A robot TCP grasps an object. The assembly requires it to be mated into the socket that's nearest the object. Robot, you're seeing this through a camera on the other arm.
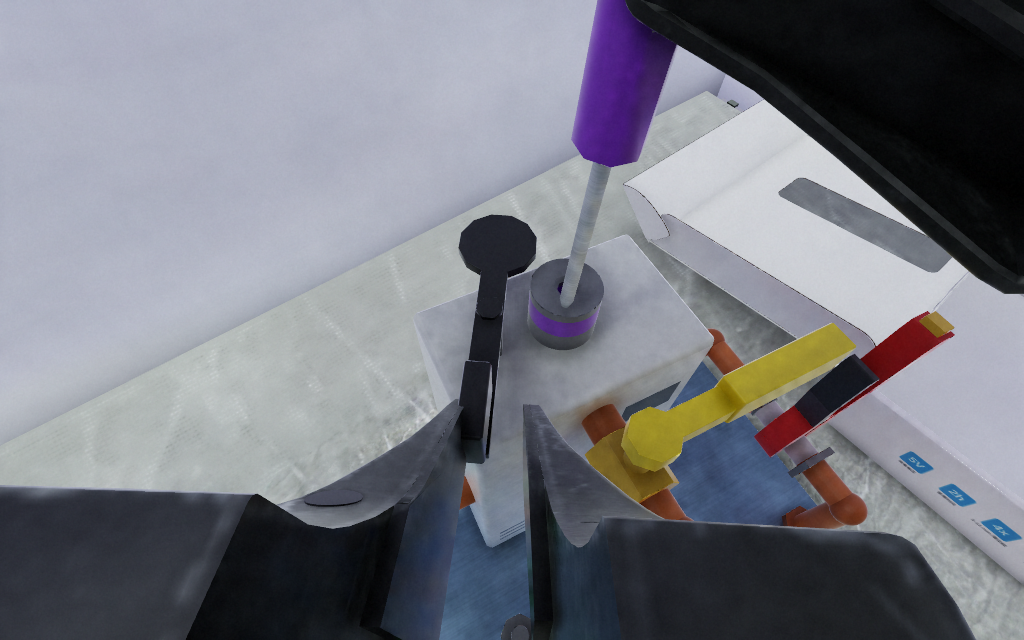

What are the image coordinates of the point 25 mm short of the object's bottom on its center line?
(576, 261)
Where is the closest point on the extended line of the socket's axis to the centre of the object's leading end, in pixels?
(567, 284)
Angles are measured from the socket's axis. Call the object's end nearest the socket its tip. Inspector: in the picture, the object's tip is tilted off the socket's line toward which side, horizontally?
Left
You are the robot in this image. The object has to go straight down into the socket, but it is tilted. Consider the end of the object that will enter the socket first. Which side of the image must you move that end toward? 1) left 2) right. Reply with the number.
2
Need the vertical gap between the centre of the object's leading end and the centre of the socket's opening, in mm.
0.9
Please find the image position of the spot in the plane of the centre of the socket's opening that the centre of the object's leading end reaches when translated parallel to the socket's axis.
(564, 306)
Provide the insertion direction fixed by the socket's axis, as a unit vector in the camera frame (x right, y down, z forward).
[-0.02, 0.55, 0.83]
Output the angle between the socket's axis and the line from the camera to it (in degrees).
38
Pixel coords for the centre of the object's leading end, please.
(565, 305)
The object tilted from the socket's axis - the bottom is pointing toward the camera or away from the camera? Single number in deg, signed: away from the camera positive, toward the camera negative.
0
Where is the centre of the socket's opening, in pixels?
(567, 286)
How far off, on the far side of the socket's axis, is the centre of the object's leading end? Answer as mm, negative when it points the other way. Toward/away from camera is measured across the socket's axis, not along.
-9.5
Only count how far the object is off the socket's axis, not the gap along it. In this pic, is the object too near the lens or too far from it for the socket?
Too near
